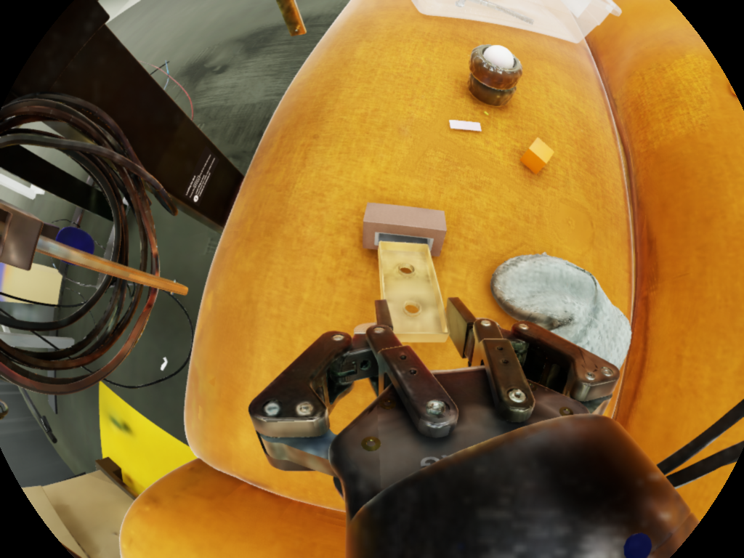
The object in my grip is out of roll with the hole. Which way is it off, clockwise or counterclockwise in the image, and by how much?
Clockwise, by 2.5°.

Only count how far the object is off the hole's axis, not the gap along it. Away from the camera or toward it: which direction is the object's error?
Toward the camera.

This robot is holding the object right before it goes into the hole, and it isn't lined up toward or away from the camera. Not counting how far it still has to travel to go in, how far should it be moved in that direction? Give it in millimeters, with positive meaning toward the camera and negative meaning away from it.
-1.7 mm

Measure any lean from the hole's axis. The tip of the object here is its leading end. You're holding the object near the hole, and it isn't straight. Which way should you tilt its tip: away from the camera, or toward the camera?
toward

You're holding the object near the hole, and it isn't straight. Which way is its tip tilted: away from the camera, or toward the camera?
away

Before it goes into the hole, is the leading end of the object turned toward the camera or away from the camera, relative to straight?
away

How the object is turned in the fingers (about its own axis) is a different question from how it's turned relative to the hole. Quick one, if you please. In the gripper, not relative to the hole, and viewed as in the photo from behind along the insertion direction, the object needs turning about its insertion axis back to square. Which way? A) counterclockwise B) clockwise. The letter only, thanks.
A

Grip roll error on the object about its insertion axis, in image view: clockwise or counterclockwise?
clockwise

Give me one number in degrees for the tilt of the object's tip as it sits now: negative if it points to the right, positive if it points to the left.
+7.9°

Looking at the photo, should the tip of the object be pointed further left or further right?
It should be pointed further right.
